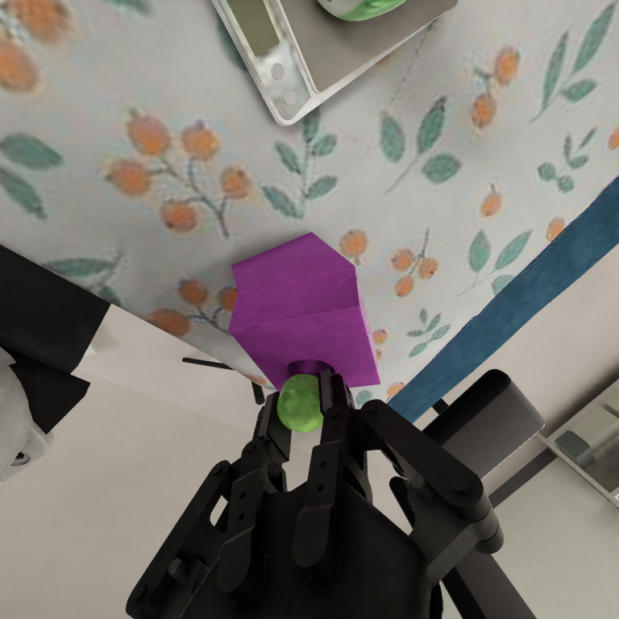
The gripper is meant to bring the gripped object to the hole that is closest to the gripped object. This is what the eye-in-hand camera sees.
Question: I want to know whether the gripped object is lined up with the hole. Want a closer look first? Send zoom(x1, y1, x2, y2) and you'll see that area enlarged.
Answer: zoom(280, 330, 380, 430)
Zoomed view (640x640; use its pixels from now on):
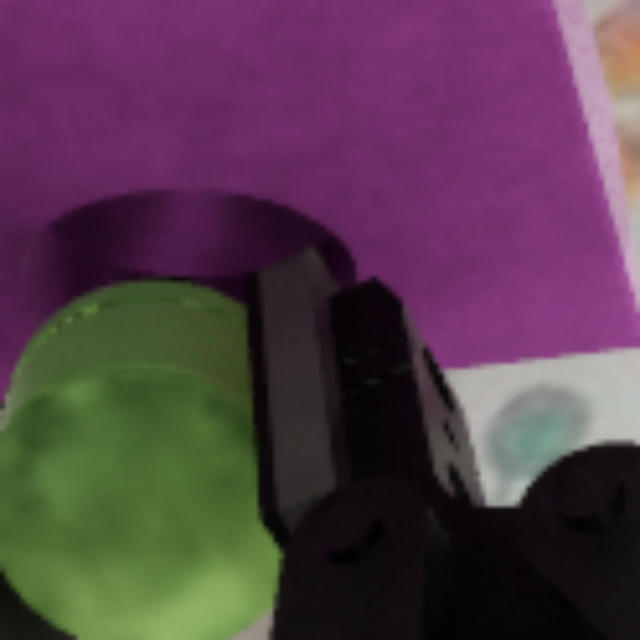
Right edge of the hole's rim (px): (357, 285)
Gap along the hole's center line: 13.3 mm
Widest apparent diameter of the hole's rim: 337 px
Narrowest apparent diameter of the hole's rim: 170 px
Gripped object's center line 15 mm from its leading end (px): (145, 505)
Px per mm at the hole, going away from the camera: 5.0
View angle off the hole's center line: 60°
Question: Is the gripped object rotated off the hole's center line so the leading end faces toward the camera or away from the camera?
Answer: Away
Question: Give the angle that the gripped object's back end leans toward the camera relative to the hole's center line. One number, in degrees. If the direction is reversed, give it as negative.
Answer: 34
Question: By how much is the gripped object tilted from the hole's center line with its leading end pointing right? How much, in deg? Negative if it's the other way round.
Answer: 4
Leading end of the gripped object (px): (161, 420)
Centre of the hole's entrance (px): (188, 279)
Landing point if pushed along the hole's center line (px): (165, 300)
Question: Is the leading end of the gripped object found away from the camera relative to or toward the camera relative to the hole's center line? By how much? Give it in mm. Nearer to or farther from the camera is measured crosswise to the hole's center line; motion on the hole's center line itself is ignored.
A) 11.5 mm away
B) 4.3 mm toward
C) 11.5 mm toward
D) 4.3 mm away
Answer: D
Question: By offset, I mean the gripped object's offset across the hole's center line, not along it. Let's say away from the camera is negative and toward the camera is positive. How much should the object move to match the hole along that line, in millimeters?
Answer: +4.3 mm
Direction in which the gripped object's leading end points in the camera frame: [0.08, -0.23, 0.97]
